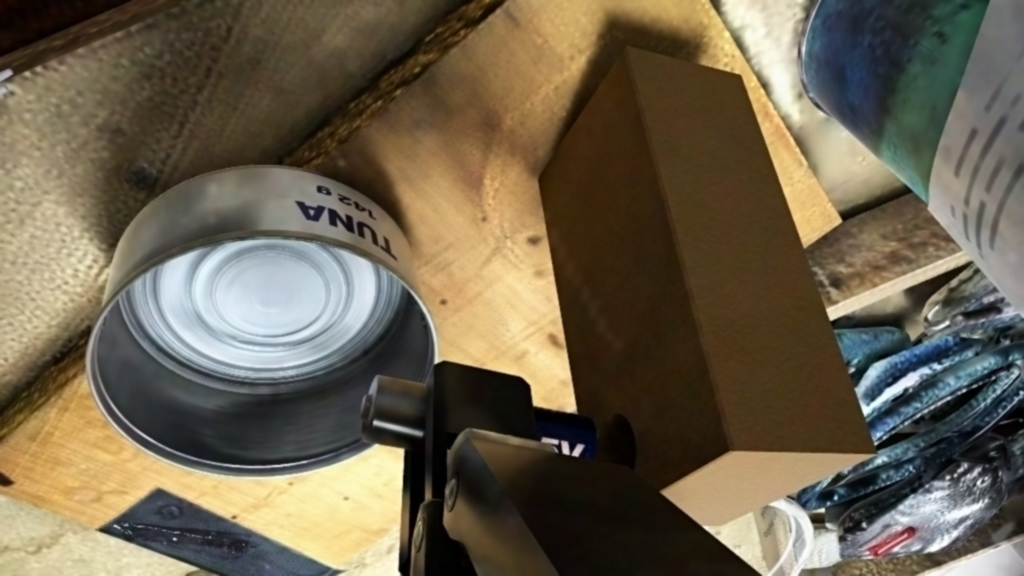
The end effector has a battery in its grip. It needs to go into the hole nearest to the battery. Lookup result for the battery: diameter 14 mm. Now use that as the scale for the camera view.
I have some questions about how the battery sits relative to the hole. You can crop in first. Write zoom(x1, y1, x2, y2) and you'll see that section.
zoom(300, 186, 690, 576)
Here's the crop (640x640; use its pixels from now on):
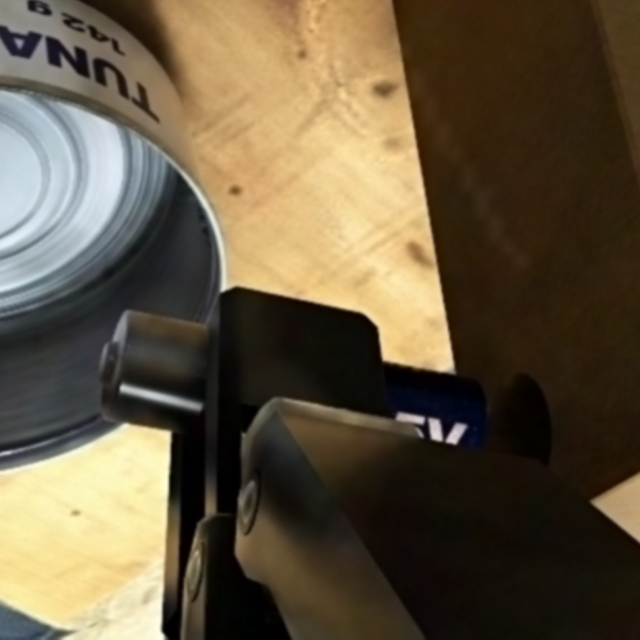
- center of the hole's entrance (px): (518, 434)
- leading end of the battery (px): (467, 429)
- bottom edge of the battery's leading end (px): (460, 481)
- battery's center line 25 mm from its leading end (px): (293, 397)
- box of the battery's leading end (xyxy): [446, 378, 489, 481]
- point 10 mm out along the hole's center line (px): (452, 433)
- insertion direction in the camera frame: [0.92, 0.10, 0.39]
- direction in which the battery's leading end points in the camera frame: [0.94, 0.22, 0.27]
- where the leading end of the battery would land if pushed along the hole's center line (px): (498, 430)
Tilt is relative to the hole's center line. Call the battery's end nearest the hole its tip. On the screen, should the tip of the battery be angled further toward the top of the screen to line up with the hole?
Yes
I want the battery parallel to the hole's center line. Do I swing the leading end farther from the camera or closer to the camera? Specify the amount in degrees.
6° farther
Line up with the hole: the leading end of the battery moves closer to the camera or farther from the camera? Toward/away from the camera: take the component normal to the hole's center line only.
closer
